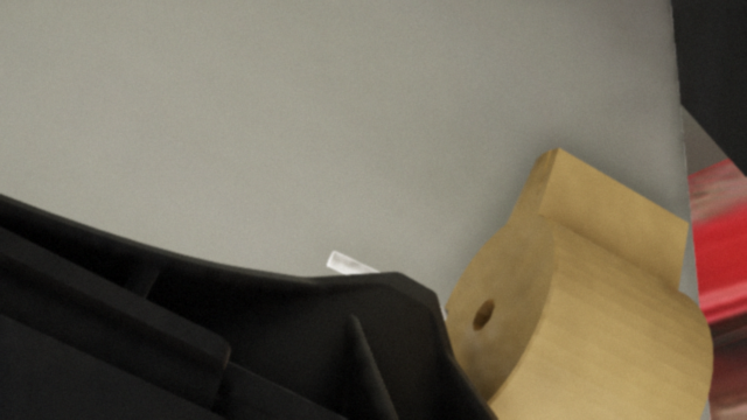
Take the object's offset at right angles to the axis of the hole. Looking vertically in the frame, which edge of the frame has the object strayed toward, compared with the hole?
The bottom edge
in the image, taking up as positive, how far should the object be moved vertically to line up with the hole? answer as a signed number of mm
+4.7 mm
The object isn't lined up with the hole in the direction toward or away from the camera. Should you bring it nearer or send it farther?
Nearer
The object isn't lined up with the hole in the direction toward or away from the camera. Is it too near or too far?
Too far
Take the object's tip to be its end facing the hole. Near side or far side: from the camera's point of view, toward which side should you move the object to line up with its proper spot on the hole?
Near side
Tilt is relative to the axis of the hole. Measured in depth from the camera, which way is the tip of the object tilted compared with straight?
Away from the camera
